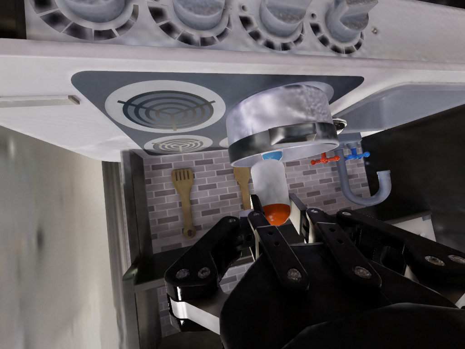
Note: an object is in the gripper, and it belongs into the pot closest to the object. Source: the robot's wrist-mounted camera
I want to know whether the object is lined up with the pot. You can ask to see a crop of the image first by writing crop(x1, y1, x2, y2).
crop(120, 70, 370, 320)
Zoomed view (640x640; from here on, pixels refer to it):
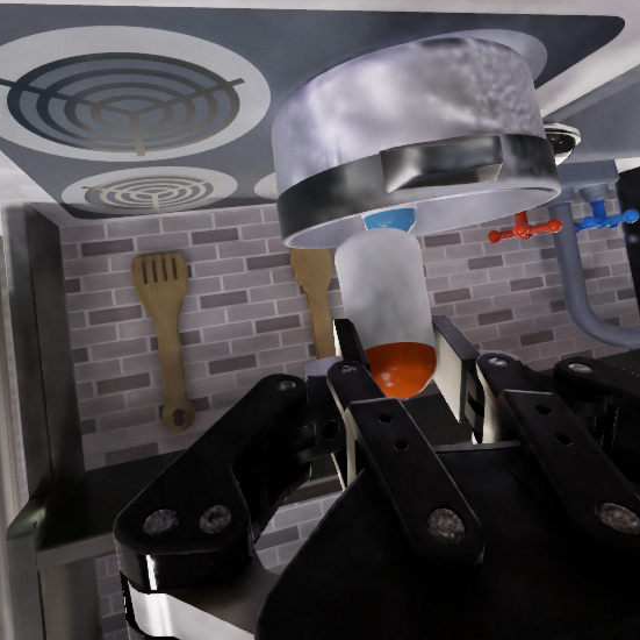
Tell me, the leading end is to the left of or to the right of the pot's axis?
Left
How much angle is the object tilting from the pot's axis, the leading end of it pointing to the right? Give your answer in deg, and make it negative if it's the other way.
-2
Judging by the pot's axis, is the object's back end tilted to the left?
No
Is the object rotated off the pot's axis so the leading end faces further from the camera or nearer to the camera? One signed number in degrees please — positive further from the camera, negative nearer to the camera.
27
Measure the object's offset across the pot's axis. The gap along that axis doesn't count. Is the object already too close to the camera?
Yes
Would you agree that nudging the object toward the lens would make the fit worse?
Yes
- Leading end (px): [375, 249]
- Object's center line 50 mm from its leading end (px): [396, 368]
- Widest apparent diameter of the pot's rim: 264 px
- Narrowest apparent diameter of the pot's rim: 32 px
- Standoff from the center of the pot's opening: 11.1 mm
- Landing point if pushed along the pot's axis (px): [371, 222]
